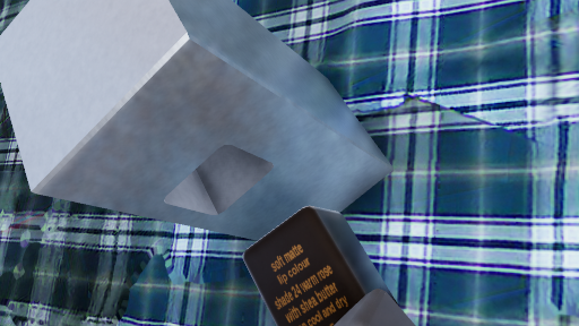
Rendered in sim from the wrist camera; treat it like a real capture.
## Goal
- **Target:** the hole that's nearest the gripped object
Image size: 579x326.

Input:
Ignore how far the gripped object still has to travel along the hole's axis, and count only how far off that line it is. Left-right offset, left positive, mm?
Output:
-8.6 mm
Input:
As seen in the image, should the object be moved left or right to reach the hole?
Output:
Left
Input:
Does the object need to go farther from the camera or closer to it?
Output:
Closer to the camera, by 4.3 mm.
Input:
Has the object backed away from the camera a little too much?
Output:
Yes
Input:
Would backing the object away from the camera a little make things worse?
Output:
Yes
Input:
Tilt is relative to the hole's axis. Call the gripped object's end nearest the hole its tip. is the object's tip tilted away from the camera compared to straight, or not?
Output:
no
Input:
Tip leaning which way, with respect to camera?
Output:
Toward the camera.
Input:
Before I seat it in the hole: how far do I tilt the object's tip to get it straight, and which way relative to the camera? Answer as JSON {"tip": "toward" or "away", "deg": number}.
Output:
{"tip": "away", "deg": 7}
